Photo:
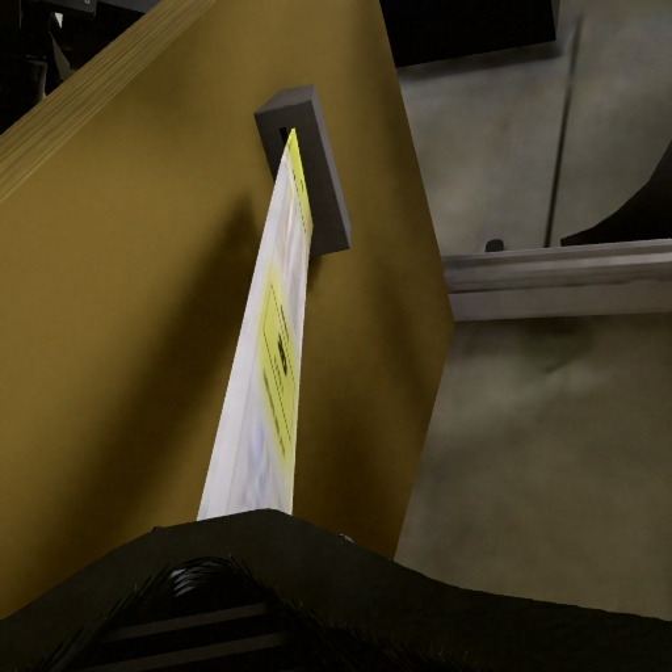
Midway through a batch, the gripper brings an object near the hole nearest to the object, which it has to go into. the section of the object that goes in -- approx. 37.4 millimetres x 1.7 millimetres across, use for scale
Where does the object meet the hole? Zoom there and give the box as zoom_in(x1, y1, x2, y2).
zoom_in(120, 40, 490, 410)
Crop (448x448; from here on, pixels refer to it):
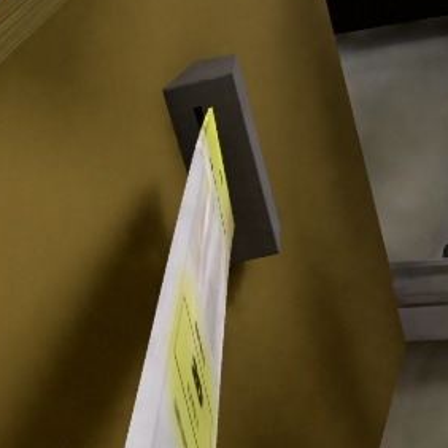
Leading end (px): (221, 168)
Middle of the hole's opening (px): (213, 163)
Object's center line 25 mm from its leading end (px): (219, 190)
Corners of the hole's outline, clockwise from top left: (193, 108), (201, 106), (232, 214), (224, 216)
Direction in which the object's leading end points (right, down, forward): [-0.01, -0.43, 0.90]
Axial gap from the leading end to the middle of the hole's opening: 21.1 mm
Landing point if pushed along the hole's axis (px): (225, 145)
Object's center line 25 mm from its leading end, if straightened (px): (216, 200)

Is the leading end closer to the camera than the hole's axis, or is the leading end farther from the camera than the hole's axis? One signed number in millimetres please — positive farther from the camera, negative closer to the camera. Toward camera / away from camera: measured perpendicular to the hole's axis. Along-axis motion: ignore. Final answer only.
-6.8

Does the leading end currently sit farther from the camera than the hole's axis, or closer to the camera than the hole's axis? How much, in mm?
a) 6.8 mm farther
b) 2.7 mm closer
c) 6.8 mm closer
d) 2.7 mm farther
c

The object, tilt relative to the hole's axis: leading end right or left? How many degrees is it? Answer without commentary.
1 deg left

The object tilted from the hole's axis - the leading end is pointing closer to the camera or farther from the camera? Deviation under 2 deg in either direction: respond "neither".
Farther

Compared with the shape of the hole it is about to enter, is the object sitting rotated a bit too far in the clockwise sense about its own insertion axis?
Yes
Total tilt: 7 deg
